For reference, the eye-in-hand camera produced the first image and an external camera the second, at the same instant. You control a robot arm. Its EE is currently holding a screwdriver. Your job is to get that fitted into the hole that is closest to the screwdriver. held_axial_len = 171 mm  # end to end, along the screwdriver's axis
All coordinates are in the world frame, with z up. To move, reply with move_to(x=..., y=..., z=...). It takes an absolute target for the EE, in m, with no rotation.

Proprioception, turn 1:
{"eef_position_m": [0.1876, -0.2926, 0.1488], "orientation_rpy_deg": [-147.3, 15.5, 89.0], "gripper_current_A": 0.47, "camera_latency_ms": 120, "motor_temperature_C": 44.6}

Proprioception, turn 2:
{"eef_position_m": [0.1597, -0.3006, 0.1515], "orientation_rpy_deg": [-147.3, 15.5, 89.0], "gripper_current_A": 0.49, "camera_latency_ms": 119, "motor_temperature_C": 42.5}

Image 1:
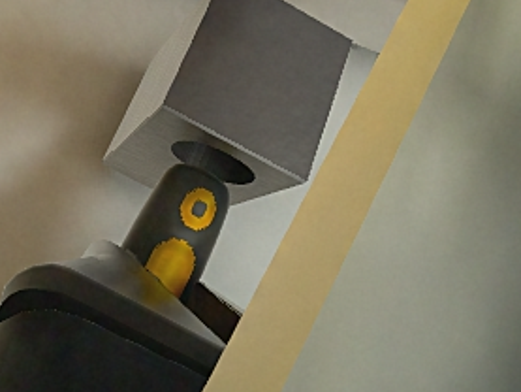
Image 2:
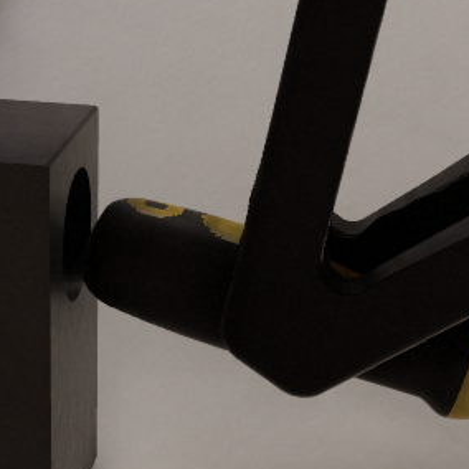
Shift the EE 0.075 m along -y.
move_to(x=0.1597, y=-0.3756, z=0.1515)
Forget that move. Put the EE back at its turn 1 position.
move_to(x=0.1876, y=-0.2926, z=0.1488)
